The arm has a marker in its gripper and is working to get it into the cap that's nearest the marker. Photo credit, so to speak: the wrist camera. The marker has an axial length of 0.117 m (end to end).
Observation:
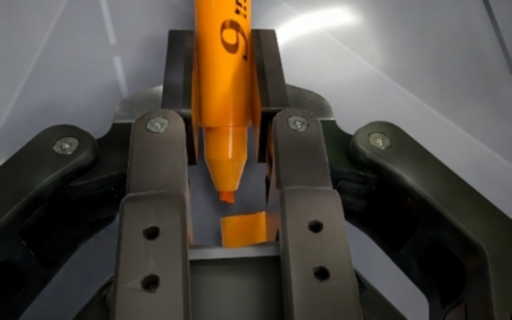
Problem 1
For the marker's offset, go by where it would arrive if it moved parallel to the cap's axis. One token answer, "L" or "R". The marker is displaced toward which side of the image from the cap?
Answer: L
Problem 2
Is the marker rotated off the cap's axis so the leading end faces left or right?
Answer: Left
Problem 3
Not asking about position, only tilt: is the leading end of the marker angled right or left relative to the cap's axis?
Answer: Left
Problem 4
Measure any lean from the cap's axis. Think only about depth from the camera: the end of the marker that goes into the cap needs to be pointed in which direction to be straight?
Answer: Toward the camera
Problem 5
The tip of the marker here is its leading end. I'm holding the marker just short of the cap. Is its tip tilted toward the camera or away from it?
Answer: Away from the camera.
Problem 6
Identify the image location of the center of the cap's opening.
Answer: (244, 214)
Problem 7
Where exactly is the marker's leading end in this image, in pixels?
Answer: (228, 204)
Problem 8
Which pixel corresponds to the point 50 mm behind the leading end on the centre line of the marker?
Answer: (225, 51)
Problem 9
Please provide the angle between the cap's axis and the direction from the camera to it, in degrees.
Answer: 88.3°
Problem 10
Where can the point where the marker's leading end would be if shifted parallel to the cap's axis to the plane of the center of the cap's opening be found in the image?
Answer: (229, 216)
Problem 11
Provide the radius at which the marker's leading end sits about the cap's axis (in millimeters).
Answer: 5 mm
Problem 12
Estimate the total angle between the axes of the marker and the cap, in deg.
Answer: 14.4°
